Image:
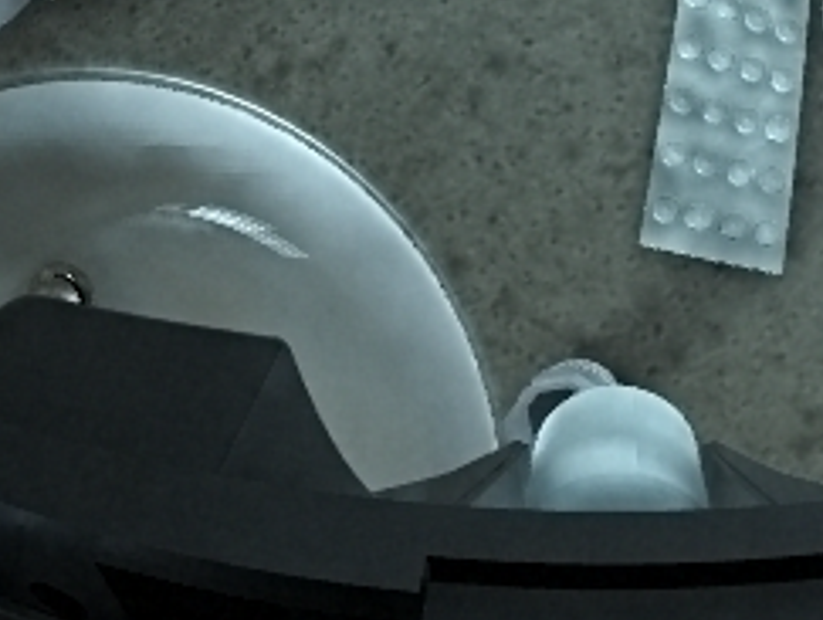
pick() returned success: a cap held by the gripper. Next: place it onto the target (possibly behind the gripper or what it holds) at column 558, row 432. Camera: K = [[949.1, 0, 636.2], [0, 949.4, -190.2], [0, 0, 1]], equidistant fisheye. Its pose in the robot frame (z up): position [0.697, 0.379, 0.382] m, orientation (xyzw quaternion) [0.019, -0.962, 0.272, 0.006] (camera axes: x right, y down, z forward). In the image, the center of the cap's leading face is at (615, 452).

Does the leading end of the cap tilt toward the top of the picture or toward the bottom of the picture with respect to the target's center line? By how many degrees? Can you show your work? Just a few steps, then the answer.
Leading end at (615, 452)
20 mm back along its center line: (616, 493)
If it were straight, that would be at (615, 466)
The difference has a component of 27.3 px toward the bottom of the picture
At about 5.45 px/mm, that's 27.3 / 5.45 = 5.0 mm
Its rear end leans asin(5.0 / 20) = 14° that way, so its leading end points toward the top of the picture
So: 14° up

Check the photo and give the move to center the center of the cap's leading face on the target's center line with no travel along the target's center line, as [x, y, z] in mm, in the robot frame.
[12.5, 0.0, 0.0]

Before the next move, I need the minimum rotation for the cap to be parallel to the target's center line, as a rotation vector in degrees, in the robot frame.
[14, 1, 0]

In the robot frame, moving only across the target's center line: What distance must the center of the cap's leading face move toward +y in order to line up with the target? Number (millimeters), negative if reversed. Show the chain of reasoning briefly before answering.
Move to the right ≈ -12.5 mm, along [-1.00, -0.03, 0.00]
Move toward the bottom of the picture ≈ -0.4 mm, along [-0.03, 1.00, 0.00]
y: -12.5 × -0.03 + -0.4 × 1.0 = 0.0 mm
So: 0.0
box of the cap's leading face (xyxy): [537, 383, 693, 517]
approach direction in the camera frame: [-0.02, 0.52, 0.85]
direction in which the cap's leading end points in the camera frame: [-0.02, 0.29, 0.96]
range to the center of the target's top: 22.2 cm
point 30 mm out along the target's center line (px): (549, 448)

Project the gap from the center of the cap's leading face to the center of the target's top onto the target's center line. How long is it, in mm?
Unclear when looking along the axis: probably 12 to 35 mm. A look from the side would help.
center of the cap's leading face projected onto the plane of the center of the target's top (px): (615, 435)
